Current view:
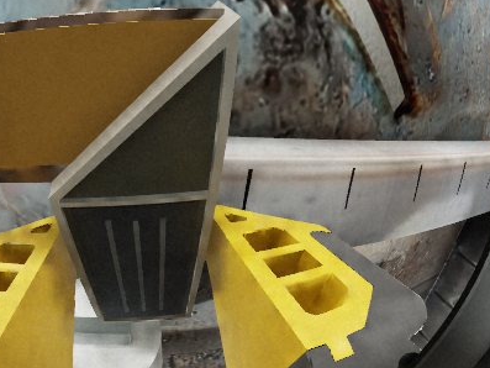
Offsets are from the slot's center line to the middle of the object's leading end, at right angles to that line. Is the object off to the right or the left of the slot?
It's off to the right.
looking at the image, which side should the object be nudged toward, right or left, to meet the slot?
left
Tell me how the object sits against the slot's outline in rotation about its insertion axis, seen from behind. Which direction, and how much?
Counterclockwise, 2 degrees
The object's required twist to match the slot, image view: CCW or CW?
CW
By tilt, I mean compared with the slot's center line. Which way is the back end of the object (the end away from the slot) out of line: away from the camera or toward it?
Toward it
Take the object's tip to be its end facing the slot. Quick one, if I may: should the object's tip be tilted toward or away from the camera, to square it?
Toward
